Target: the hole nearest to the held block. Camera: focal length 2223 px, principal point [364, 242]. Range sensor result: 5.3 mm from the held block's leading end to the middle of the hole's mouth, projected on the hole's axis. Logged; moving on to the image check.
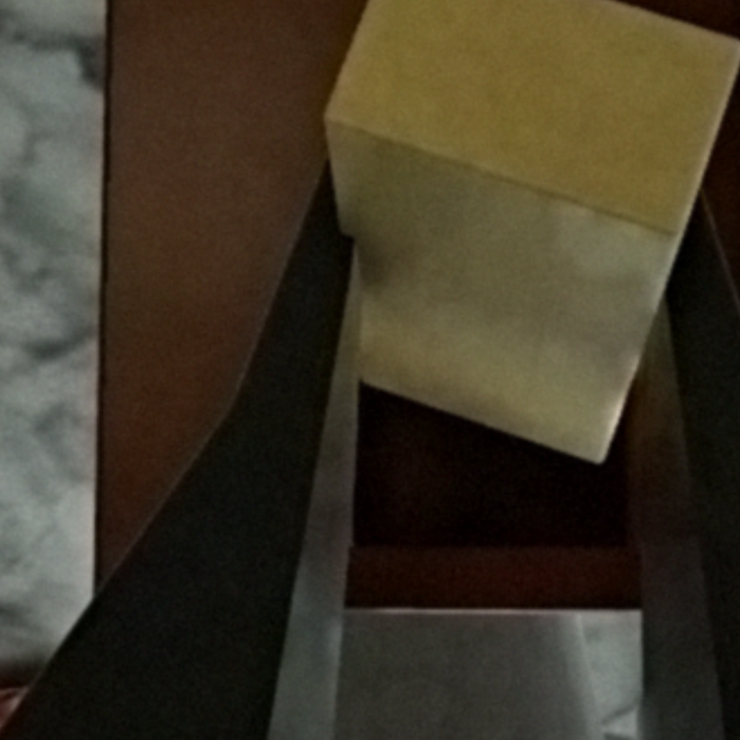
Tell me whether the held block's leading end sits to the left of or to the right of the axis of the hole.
right

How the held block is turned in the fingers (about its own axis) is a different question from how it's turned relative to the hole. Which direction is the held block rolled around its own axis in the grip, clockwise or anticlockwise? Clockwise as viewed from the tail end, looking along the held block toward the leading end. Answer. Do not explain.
clockwise

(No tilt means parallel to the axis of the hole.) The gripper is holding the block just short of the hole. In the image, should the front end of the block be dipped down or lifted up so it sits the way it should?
up

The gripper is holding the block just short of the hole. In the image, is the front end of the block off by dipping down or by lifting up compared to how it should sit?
down

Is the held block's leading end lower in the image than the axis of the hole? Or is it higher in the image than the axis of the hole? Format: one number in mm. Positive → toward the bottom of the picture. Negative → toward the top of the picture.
-8

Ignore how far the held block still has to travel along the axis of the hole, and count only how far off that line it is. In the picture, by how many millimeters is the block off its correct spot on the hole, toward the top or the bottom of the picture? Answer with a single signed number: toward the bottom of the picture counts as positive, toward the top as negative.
-8 mm

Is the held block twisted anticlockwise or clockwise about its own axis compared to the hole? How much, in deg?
19° clockwise

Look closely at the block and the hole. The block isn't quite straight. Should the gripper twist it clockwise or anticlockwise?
anticlockwise

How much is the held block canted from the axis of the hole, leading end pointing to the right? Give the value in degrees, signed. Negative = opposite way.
0

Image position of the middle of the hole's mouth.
[493, 444]

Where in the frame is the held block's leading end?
[503, 355]

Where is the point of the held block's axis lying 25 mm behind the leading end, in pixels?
[511, 284]

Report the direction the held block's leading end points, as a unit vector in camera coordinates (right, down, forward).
[0.03, 0.30, 0.95]

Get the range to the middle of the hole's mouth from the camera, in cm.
22.4 cm

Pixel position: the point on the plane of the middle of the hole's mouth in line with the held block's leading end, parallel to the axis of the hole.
[502, 360]

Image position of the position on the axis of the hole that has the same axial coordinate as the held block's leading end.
[495, 441]
